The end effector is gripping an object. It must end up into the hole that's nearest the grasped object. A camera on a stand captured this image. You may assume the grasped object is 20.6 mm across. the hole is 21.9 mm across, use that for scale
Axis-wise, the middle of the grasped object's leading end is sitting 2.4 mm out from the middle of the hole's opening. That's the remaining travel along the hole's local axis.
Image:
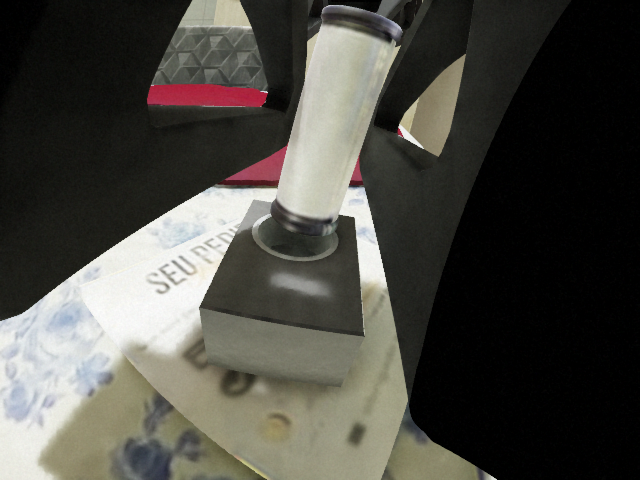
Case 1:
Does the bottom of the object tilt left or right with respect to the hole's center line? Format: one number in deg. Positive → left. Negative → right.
5
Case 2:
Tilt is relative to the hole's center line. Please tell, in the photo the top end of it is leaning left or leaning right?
right
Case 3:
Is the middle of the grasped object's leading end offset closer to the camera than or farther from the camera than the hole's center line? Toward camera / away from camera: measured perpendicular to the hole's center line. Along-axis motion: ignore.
Farther
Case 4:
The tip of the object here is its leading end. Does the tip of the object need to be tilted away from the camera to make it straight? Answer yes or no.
yes
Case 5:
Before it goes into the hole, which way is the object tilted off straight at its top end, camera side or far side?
Far side
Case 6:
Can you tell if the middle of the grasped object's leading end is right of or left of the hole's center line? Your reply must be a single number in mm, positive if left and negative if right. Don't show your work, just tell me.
-2
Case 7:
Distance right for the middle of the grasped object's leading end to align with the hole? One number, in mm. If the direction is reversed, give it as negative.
-2
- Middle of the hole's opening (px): (295, 233)
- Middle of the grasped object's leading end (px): (303, 218)
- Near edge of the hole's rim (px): (291, 256)
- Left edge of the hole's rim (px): (258, 227)
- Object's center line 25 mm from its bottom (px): (326, 139)
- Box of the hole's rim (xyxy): [257, 214, 332, 257]
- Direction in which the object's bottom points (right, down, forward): [-0.27, 0.82, 0.50]
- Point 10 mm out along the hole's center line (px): (300, 203)
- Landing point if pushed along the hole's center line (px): (302, 225)
